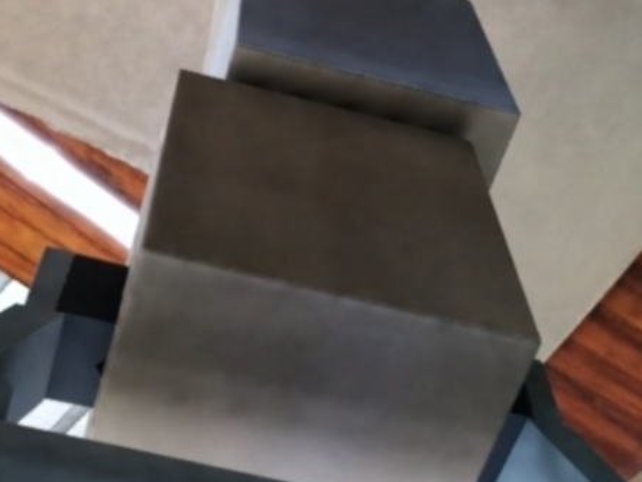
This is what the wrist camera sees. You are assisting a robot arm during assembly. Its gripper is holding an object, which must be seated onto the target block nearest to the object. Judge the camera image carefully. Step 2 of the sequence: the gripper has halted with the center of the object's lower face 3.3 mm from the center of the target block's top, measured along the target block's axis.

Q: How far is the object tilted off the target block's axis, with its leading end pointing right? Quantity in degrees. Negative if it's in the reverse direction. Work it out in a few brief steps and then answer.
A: Leading end at (284, 232)
50 mm back along its center line: (288, 411)
If it were straight, that would be at (285, 415)
The difference has a component of 3.4 px right
At about 6.32 px/mm, that's 3.4 / 6.32 = 0.5 mm
Its tail end leans asin(0.5 / 50) = 1° that way, so its leading end points left
=> -1

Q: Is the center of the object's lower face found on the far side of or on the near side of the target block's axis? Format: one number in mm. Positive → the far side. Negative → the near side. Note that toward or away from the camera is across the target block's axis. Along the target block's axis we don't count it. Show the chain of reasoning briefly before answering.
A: Leading end at (284, 232), target block at (335, 207)
Gap along the axis ≈ 3.3 mm
Pushed straight on, it lands at (284, 222)
Its miss has a component of 13.3 px to the far side
Scale that way ≈ 4.13 px/mm
Offset = 13.3 / 4.13 = 3.2 mm
=> +3.2

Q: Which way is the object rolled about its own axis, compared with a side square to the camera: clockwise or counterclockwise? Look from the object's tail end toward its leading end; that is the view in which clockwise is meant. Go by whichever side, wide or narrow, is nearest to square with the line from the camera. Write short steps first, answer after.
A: Across its leading end, its midline runs from (143, 198) to (422, 264)
Square to the camera, that would run from (140, 234) to (430, 229)
So it's rolled about 17° clockwise
=> clockwise

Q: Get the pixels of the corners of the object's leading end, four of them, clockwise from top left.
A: (179, 66), (472, 140), (377, 377), (111, 317)

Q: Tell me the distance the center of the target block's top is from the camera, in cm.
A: 21.3 cm

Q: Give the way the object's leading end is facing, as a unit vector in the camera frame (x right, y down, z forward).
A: [0.00, -0.38, 0.93]
